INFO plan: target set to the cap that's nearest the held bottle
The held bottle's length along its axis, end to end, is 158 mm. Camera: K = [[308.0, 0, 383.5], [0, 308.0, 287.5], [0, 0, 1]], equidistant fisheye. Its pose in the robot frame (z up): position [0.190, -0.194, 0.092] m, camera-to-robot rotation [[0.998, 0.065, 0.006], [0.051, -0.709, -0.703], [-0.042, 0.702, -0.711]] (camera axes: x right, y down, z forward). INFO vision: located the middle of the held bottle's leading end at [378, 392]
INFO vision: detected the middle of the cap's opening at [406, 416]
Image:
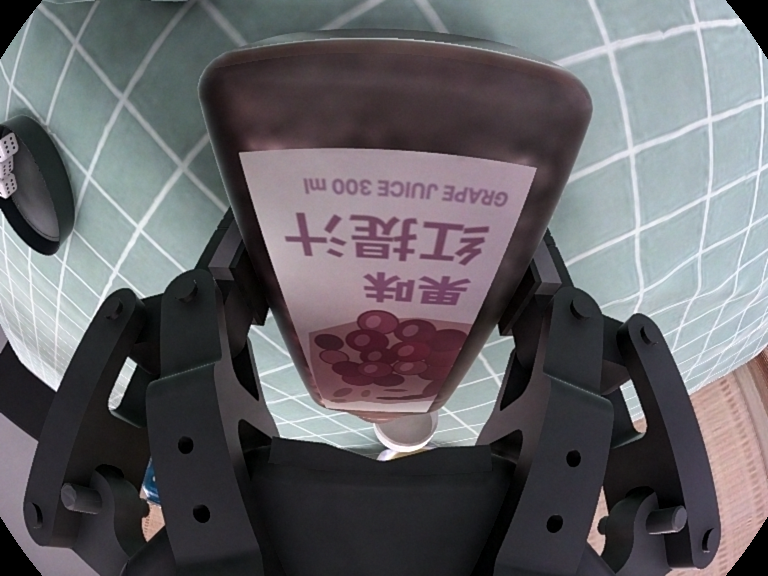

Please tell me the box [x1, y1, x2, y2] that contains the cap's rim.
[376, 390, 435, 443]

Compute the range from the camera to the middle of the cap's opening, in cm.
19.5 cm

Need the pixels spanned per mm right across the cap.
1.6

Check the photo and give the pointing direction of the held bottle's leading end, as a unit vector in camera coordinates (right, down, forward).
[-0.03, 0.63, 0.78]

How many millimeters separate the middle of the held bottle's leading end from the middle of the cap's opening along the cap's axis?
26.3 mm

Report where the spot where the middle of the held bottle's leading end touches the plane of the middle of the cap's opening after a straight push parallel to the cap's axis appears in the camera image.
[376, 410]

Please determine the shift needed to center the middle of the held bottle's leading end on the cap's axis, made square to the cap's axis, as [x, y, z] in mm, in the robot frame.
[18.5, 0.0, 2.5]

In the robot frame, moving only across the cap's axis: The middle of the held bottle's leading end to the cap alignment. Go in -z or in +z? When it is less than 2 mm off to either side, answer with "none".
+z

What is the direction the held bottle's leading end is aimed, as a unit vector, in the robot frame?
[0.01, -0.99, -0.11]

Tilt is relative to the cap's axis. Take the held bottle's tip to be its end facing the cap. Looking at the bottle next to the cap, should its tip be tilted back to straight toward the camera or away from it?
Its tip should be tilted back toward the camera.

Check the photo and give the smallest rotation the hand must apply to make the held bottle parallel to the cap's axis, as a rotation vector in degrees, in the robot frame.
[-6, 0, -1]
